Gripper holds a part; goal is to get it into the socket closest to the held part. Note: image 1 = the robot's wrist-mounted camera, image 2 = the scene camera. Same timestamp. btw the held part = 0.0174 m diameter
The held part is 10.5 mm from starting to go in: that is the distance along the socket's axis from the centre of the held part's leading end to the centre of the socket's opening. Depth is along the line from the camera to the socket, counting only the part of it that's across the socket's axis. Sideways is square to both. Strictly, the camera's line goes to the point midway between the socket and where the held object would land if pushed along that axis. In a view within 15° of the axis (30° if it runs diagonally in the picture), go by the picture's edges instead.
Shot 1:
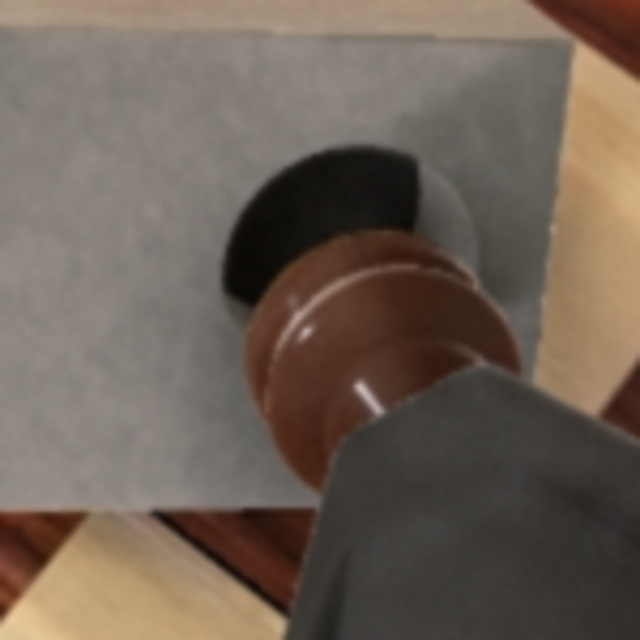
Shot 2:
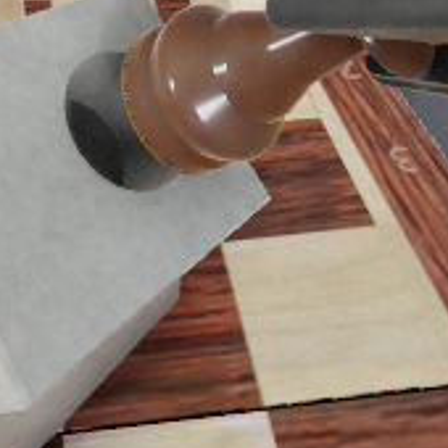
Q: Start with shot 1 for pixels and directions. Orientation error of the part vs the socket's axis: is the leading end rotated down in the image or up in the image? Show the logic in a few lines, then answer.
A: Leading end at [366, 345]
10 mm back along its center line: [410, 415]
If it were straight, that would be at [403, 402]
The difference has a component of 14.0 px down in the image
At about 14.32 px/mm, that's 14.0 / 14.32 = 1.0 mm
Its tail end leans asin(1.0 / 10) = 6° that way, so its leading end points up in the image
Final answer: up
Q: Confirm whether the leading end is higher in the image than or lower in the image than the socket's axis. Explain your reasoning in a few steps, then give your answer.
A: Leading end at [366, 345], socket at [351, 270]
Gap along the axis ≈ 10.5 mm
Pushed straight in, it lands at [331, 291]
Its miss has a component of 19.0 px down in the image
Scale that way ≈ 13.05 px/mm
Offset = 19.0 / 13.05 = 1.5 mm
Final answer: lower
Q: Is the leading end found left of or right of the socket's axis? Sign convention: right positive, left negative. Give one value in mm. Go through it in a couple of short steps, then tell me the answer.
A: Leading end at [366, 345], socket at [351, 270]
Gap along the axis ≈ 10.5 mm
Pushed straight in, it lands at [331, 291]
Its miss has a component of 19.4 px left
Scale that way ≈ 13.59 px/mm
Offset = 19.4 / 13.59 = 1.4 mm
Final answer: -1.4
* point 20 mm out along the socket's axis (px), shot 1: [423, 376]
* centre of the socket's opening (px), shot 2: [130, 117]
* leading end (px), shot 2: [180, 100]
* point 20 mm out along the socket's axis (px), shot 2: [234, 48]
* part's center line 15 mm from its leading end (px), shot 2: [285, 50]
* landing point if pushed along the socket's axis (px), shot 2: [129, 132]
